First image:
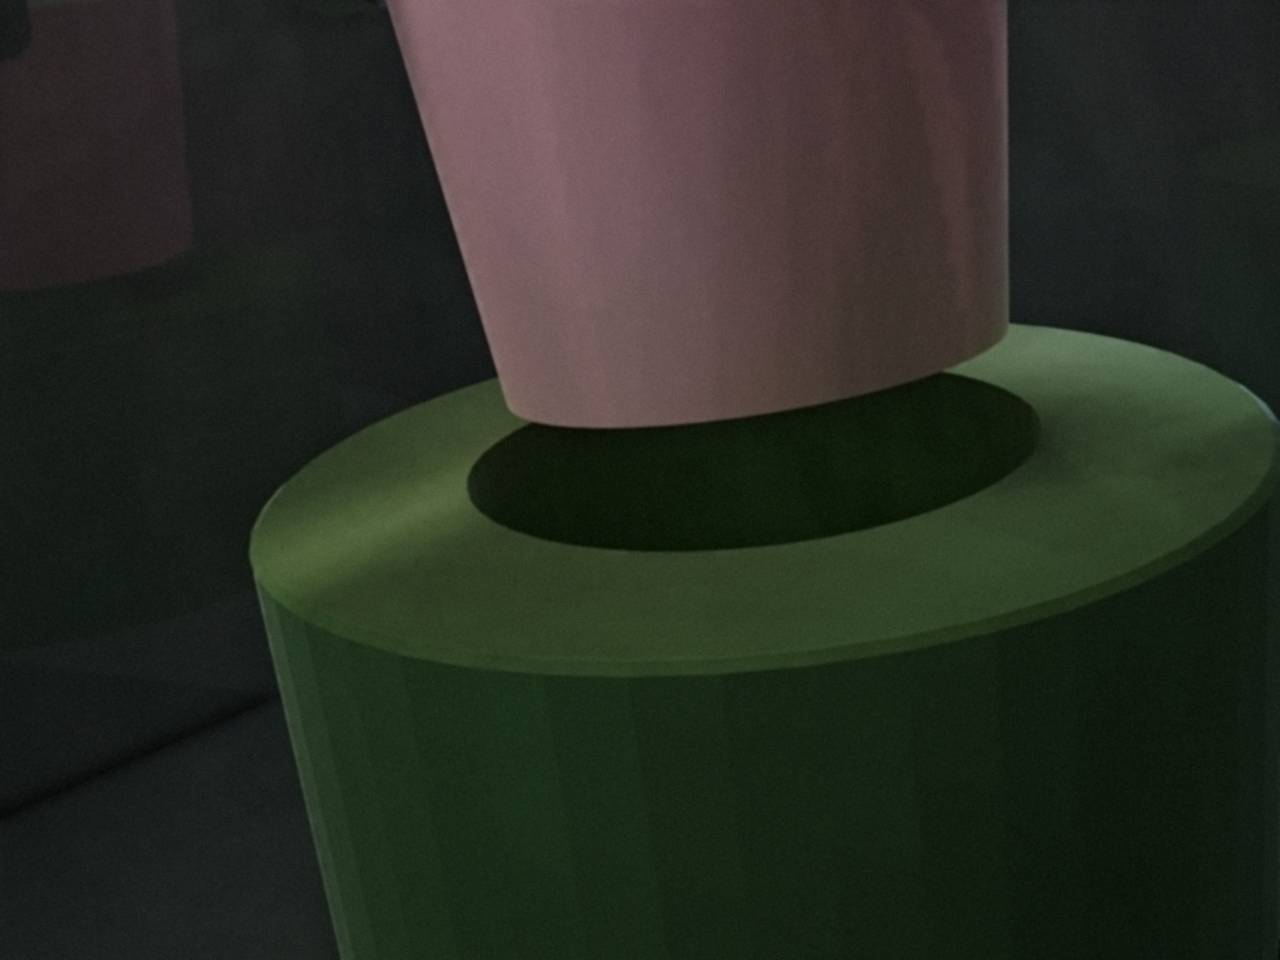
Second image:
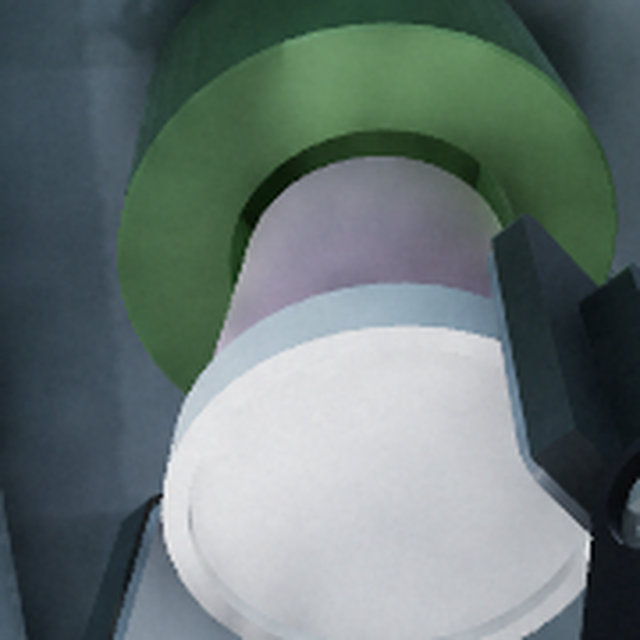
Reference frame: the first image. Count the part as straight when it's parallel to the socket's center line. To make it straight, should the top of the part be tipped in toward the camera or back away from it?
It should be tipped 4 degrees in toward the camera.
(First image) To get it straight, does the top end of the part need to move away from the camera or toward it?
Toward
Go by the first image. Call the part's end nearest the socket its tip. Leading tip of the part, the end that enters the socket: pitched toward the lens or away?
Toward the lens
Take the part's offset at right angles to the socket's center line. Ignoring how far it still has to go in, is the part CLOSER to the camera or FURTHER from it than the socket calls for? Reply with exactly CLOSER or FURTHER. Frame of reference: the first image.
FURTHER
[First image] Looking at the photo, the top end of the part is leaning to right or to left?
left
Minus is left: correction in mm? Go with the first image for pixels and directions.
-1.2 mm
